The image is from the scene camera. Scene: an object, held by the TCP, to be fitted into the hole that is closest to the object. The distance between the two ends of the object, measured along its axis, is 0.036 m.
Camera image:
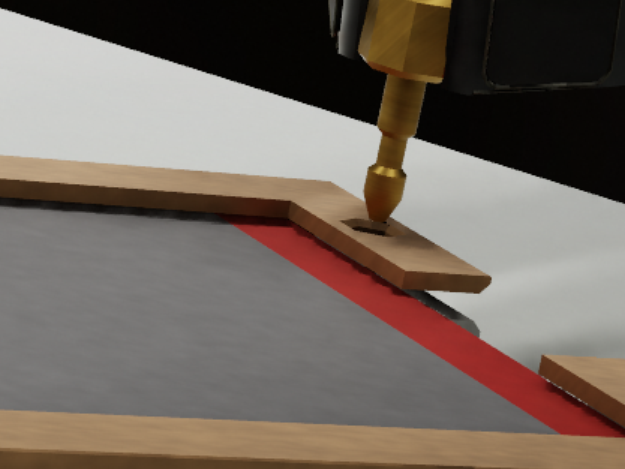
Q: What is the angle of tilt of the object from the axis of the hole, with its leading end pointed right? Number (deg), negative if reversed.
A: 0
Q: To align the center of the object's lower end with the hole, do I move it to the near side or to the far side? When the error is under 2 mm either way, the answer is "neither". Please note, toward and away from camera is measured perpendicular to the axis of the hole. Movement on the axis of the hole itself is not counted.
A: far side
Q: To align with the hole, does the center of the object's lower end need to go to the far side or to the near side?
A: far side
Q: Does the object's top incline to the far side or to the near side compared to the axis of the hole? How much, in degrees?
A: 1 degree to the near side
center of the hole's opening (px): (372, 227)
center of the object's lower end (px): (377, 220)
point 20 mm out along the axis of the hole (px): (398, 100)
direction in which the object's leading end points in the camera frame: [-0.21, 0.95, 0.22]
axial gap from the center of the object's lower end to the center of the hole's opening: 2.2 mm
